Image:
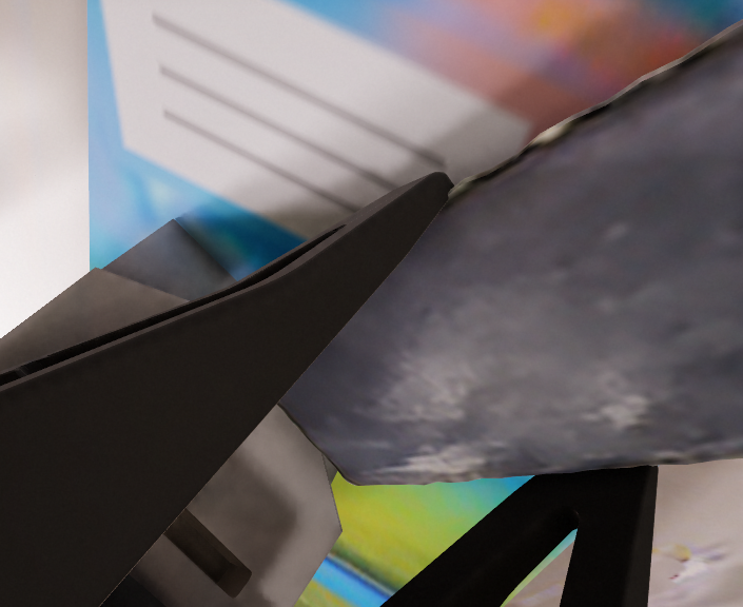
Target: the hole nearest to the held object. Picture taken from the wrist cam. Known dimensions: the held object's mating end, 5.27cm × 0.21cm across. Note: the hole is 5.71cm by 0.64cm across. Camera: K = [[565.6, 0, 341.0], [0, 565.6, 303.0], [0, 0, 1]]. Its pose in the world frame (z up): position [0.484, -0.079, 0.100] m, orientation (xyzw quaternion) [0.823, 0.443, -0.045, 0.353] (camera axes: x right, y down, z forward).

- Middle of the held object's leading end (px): (285, 412)
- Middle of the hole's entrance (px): (150, 497)
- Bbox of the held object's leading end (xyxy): [214, 333, 351, 485]
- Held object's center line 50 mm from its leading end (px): (453, 363)
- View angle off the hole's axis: 17°
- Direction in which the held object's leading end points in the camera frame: [-0.65, 0.31, 0.70]
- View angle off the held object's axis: 37°
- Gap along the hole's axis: 1.1 mm
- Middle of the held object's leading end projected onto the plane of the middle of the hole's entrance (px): (283, 413)

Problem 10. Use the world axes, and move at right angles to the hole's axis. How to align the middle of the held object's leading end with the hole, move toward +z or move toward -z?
+z

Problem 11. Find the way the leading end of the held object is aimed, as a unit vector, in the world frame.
[0.01, -0.99, -0.10]

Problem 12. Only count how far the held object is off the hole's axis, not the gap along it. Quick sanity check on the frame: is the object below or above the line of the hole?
Above

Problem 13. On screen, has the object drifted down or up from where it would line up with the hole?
Up

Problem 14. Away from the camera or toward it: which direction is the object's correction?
Toward the camera.

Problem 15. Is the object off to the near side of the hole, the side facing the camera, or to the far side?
far

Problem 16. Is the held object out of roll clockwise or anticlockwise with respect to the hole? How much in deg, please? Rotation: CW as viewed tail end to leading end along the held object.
Anticlockwise, 1°

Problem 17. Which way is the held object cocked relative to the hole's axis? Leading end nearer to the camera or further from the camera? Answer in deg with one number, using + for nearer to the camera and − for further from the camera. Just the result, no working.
+6

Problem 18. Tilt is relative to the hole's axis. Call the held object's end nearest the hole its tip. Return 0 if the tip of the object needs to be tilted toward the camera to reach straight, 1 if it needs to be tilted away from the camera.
1

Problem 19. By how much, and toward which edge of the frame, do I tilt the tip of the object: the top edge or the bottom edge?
8° toward the top edge

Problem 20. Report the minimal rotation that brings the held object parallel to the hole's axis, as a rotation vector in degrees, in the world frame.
[10, 0, -1]
